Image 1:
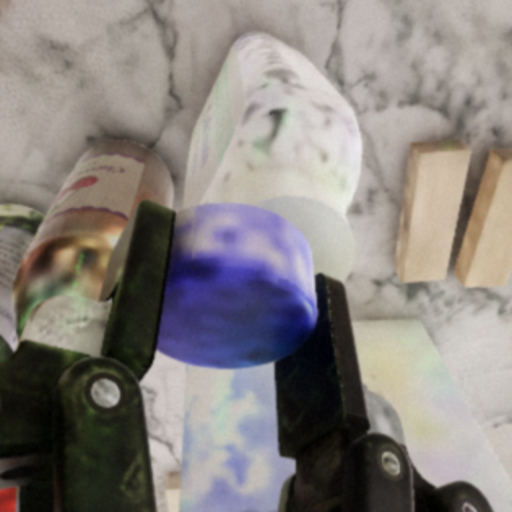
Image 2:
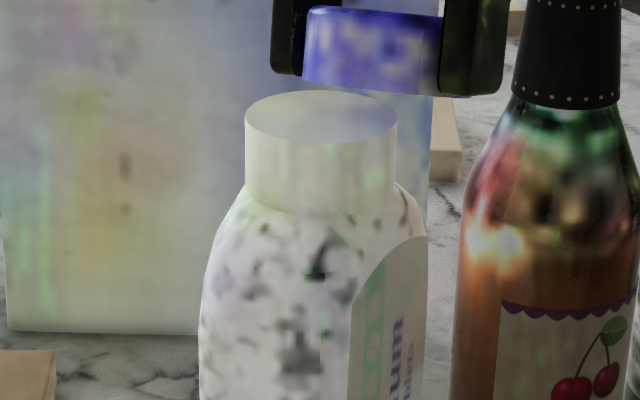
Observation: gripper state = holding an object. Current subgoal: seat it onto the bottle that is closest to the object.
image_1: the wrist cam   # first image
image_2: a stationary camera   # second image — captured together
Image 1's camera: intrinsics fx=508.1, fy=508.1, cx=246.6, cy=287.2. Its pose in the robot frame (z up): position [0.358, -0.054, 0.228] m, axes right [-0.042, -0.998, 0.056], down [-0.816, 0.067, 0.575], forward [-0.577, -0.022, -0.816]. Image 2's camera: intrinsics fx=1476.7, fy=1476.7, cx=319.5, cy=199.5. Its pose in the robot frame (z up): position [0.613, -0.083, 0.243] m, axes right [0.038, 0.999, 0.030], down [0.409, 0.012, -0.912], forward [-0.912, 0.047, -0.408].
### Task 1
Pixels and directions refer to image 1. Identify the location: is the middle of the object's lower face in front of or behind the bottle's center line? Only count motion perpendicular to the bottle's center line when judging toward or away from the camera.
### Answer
In front
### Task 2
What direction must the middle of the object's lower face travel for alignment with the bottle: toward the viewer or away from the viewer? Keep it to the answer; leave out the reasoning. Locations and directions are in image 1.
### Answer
Away
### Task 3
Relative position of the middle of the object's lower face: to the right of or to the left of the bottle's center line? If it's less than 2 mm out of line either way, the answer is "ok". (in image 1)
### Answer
Left
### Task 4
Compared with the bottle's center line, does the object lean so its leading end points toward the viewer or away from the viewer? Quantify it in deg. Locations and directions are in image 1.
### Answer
Toward, 17°
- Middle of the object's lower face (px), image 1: (226, 264)
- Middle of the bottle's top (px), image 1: (285, 261)
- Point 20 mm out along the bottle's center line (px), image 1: (295, 309)
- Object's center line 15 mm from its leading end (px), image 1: (223, 318)
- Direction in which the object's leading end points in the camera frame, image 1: [0.02, -0.80, 0.61]
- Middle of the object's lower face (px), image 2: (386, 89)
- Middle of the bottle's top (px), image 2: (320, 115)
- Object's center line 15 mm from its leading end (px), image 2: (393, 24)
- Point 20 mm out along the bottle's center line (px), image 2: (323, 33)
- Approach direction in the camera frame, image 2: [-0.03, 0.91, 0.41]
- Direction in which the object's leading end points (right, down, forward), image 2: [-0.10, 0.99, 0.11]
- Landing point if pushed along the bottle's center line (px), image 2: (384, 124)
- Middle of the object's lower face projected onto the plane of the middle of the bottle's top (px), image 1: (225, 245)
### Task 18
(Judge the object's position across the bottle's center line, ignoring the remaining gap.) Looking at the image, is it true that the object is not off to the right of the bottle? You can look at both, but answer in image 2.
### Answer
No
